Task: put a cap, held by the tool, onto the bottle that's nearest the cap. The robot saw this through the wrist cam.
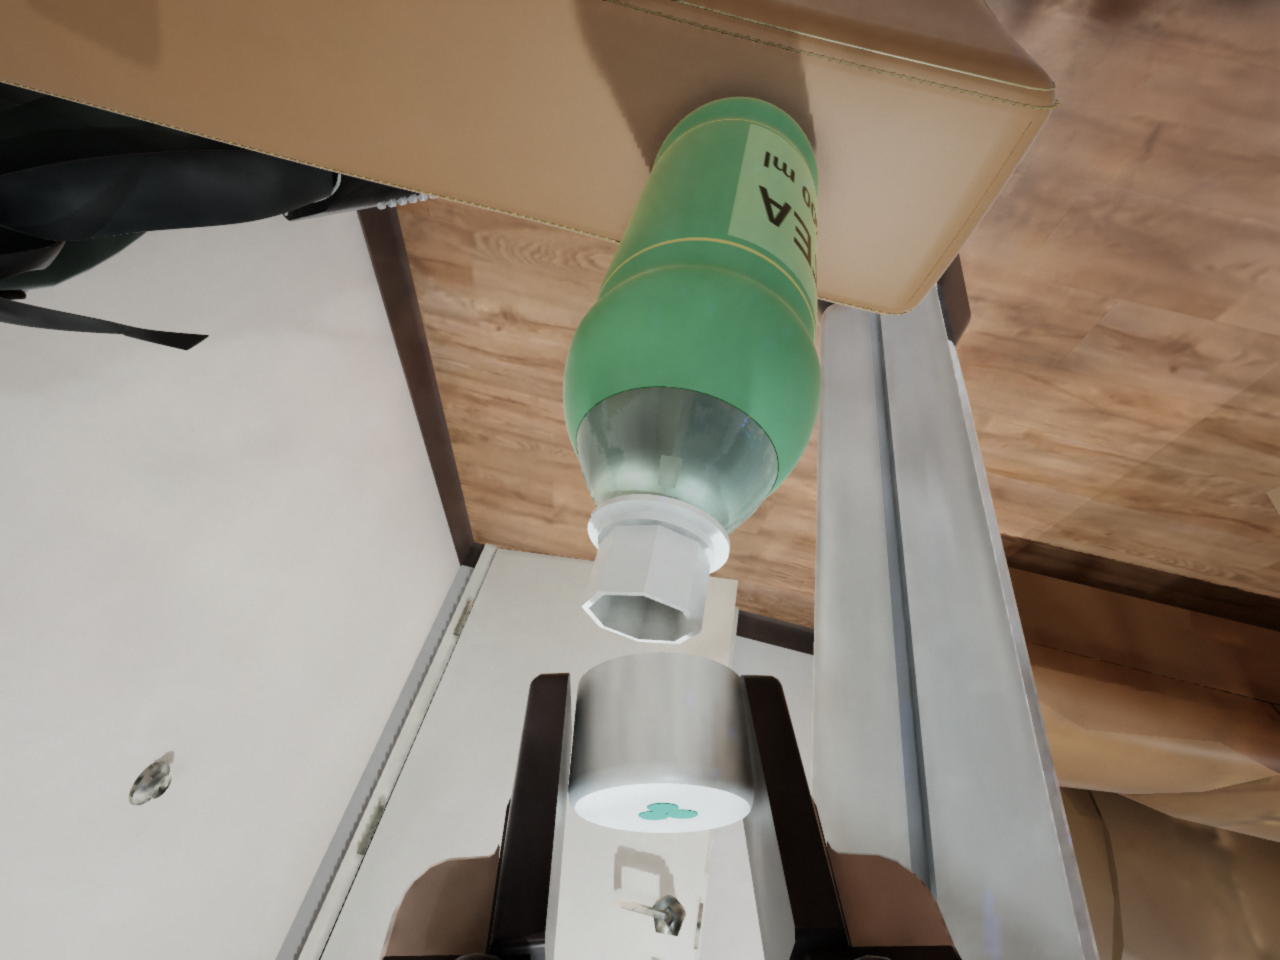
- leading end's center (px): (660, 692)
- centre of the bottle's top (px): (641, 619)
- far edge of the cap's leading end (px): (653, 724)
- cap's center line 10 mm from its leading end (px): (661, 750)
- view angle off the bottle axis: 67°
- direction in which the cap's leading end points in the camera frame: [0.01, -0.71, 0.71]
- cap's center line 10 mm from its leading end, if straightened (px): (649, 751)
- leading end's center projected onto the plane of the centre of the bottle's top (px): (673, 619)
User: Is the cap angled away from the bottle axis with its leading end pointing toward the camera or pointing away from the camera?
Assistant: away
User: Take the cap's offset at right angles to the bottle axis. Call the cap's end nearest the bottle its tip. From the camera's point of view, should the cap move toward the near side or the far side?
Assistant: Toward the far side.
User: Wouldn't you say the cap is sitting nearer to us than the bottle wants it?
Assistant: Yes
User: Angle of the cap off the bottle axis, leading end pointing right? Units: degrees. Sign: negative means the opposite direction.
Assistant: -11
